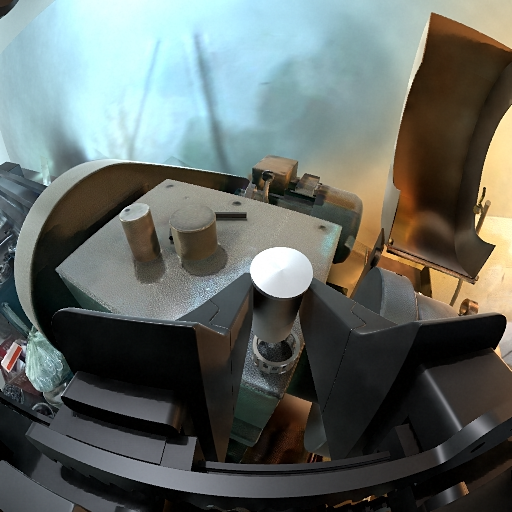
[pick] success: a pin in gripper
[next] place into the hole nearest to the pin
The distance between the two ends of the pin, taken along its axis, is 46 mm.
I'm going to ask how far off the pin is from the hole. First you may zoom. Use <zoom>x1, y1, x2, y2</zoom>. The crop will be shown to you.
<zoom>170, 180, 360, 370</zoom>
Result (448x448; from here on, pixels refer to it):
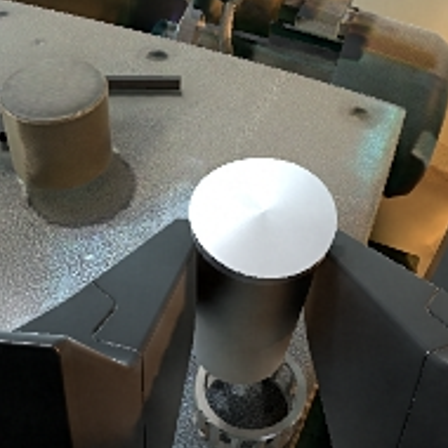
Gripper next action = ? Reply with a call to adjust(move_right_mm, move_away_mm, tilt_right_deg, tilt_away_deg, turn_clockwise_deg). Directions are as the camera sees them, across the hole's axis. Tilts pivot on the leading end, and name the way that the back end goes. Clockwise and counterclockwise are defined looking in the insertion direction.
adjust(4.4, -5.5, 0, 6, 0)
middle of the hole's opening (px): [251, 386]
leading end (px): [239, 341]
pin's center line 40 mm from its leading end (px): [259, 233]
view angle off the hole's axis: 27°
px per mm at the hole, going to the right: 4.6
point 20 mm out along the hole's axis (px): [262, 340]
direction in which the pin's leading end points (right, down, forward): [-0.03, 0.64, 0.77]
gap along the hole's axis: 8.7 mm
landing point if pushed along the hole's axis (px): [236, 361]
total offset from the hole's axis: 7.0 mm
